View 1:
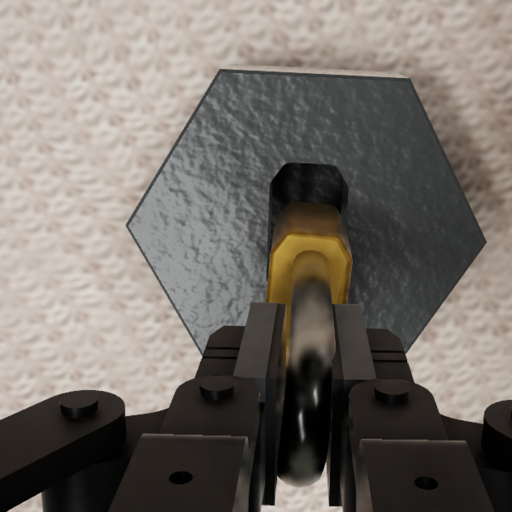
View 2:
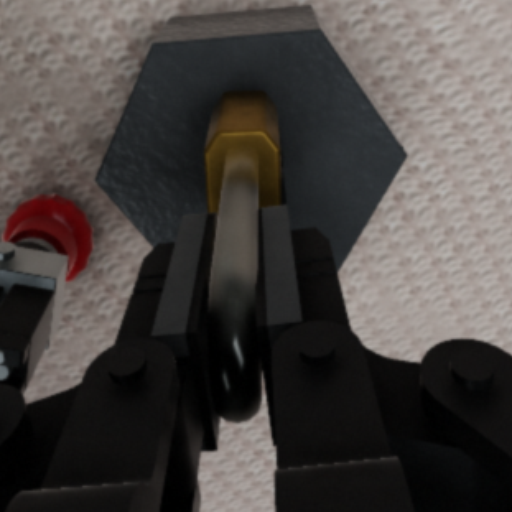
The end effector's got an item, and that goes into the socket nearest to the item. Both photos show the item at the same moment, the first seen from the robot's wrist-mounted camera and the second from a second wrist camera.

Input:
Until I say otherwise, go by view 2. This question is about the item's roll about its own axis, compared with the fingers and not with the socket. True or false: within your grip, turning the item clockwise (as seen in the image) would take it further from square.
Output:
True
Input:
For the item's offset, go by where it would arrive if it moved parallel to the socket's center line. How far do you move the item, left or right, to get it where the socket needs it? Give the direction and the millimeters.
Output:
1 mm right
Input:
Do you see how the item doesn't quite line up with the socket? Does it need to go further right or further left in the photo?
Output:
It needs to go further right.
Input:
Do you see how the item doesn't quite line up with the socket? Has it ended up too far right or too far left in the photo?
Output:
It's ended up too far left.
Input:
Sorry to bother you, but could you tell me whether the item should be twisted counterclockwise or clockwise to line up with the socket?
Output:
Counterclockwise
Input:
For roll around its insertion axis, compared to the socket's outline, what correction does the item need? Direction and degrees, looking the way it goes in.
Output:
Counterclockwise 3°
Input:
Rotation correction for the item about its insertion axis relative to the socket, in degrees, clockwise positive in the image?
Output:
-3
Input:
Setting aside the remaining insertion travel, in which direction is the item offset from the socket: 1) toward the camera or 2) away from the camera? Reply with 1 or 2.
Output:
1
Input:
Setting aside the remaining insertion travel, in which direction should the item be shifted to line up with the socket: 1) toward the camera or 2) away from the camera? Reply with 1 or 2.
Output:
2
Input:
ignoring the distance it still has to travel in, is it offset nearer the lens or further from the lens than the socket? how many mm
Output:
nearer the lens, 8 mm
